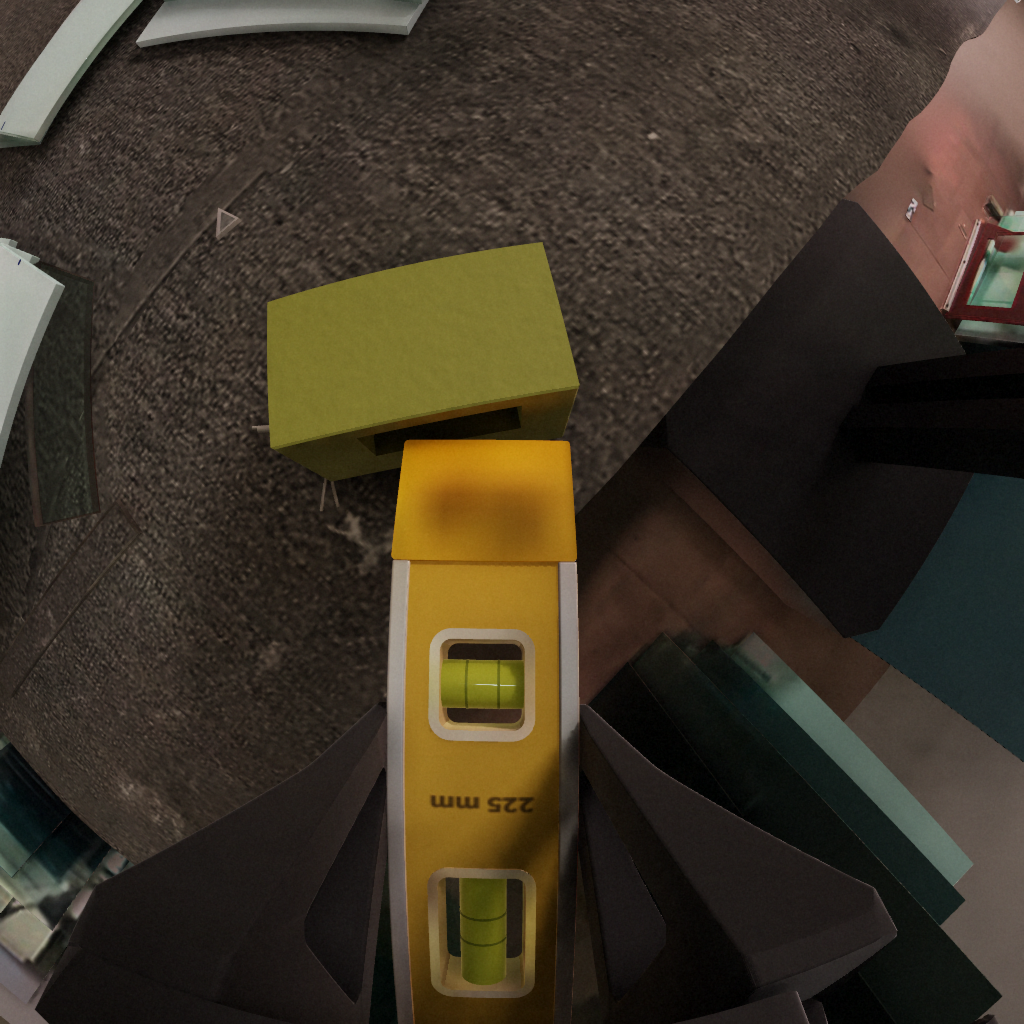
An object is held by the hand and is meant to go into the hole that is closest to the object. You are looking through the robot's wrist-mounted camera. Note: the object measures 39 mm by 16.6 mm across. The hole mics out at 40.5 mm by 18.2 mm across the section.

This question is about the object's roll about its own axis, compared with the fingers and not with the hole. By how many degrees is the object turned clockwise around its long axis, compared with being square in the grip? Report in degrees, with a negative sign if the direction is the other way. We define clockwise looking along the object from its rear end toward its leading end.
-2
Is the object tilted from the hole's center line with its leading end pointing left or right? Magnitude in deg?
Right, 11°
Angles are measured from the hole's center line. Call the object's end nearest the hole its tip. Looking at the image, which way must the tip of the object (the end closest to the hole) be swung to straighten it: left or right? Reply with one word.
left
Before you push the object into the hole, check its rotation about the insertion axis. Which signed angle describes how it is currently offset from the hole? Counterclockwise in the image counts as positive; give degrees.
-3°
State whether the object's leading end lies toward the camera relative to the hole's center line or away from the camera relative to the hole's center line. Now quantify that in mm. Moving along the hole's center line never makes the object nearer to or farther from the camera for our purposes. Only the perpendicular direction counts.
Toward, 5.2 mm
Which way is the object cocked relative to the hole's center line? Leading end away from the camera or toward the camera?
Away
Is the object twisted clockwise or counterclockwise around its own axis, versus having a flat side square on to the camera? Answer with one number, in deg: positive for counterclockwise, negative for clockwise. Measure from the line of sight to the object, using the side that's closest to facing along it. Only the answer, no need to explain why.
2
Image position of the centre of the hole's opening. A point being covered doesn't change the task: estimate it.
(442, 432)
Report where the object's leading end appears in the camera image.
(487, 446)
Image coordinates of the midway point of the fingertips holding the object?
(482, 725)
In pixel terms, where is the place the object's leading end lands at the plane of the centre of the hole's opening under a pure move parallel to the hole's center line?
(482, 418)
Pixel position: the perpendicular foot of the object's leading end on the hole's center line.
(447, 459)
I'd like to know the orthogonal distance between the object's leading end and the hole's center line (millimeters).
11.5 mm
